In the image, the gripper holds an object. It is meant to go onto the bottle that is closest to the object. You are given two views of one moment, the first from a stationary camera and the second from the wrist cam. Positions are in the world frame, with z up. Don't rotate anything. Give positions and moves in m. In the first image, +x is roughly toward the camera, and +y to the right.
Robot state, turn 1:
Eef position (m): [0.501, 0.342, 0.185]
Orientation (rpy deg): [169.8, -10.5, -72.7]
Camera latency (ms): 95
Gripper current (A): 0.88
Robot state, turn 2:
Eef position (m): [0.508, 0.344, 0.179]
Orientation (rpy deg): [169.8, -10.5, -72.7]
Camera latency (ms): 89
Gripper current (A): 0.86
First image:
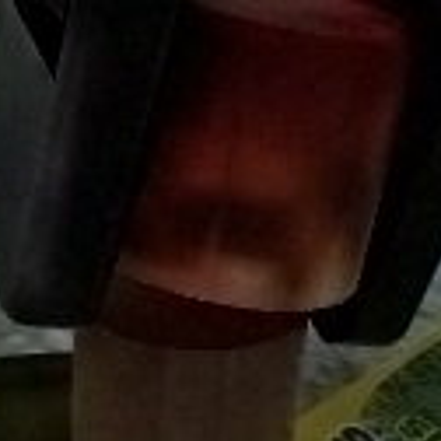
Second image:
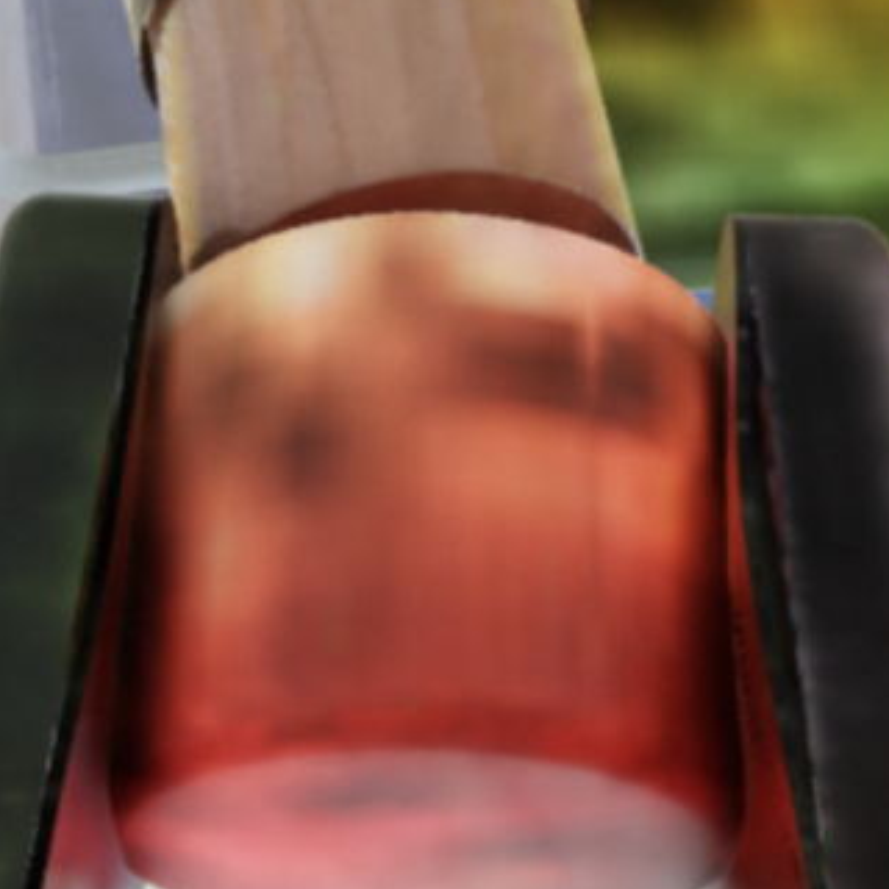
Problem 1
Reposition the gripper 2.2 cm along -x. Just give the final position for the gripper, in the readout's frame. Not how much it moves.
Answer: [0.486, 0.344, 0.179]
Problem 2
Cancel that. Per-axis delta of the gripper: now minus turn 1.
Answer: [0.007, 0.002, -0.006]
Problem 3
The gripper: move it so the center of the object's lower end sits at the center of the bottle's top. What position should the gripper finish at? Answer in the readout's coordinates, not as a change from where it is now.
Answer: [0.505, 0.343, 0.173]
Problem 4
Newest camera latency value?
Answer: 89 ms
